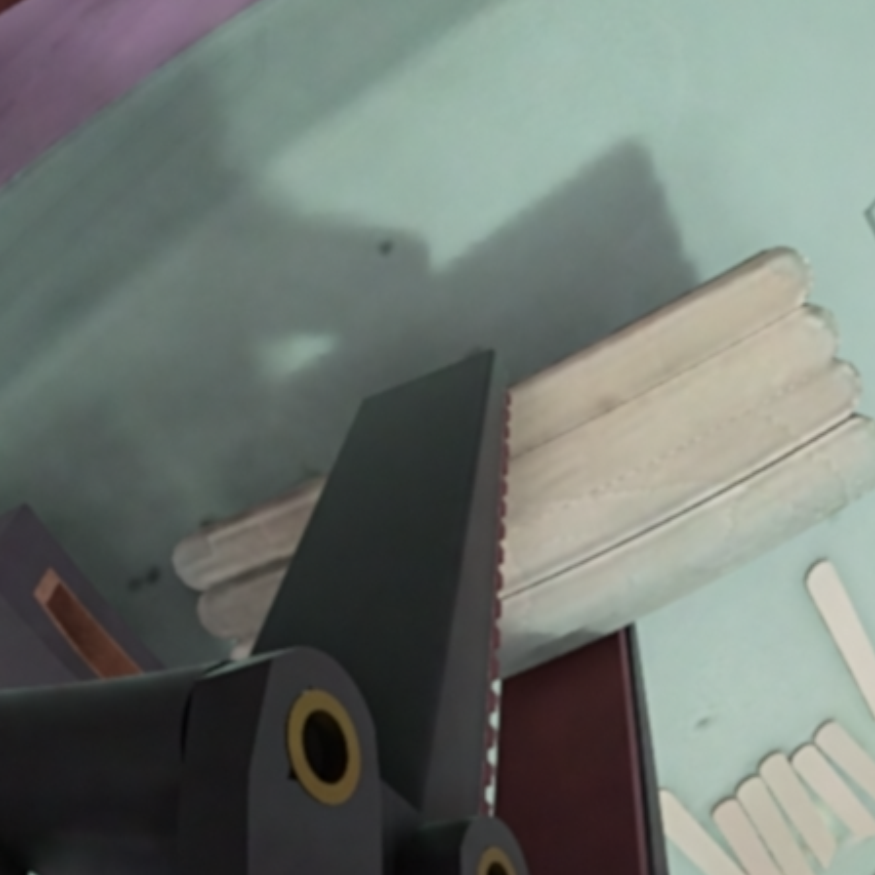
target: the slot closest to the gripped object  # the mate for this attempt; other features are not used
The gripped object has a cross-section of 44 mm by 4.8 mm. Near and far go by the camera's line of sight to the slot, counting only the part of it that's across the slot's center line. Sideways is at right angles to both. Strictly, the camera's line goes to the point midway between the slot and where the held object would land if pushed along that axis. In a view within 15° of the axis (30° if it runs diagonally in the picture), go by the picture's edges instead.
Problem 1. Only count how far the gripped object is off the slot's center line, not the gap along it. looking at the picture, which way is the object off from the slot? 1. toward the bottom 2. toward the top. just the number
2

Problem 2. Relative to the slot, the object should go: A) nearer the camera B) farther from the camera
A

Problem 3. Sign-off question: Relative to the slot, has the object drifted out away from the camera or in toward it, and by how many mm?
Out away from the camera, 12.7 mm

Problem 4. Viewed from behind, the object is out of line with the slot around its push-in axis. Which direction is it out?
Clockwise

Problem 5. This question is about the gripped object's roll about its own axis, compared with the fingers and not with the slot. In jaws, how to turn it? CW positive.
-20°
